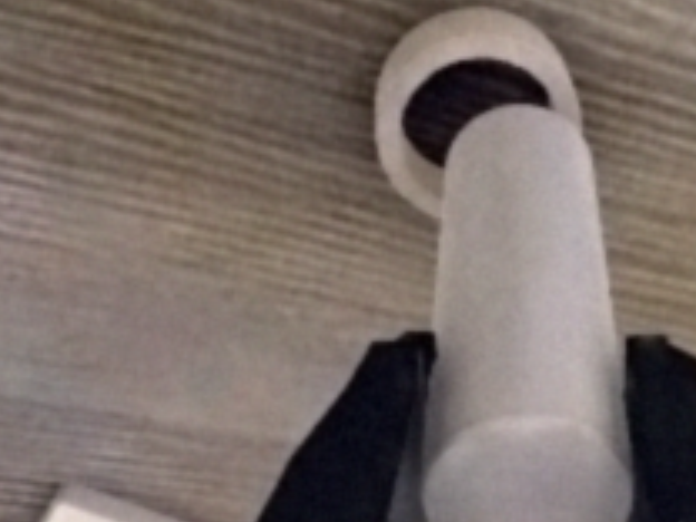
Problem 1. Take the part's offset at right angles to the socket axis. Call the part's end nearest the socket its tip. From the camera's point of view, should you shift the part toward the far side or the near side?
The near side
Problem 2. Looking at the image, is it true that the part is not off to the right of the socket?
No
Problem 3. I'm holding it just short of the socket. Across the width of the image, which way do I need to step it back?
To the left.
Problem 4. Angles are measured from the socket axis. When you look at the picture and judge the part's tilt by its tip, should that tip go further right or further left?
The tip should go further left.
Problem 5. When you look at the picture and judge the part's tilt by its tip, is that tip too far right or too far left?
The tip is too far right.
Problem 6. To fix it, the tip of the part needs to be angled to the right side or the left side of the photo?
It needs to be angled to the left side.
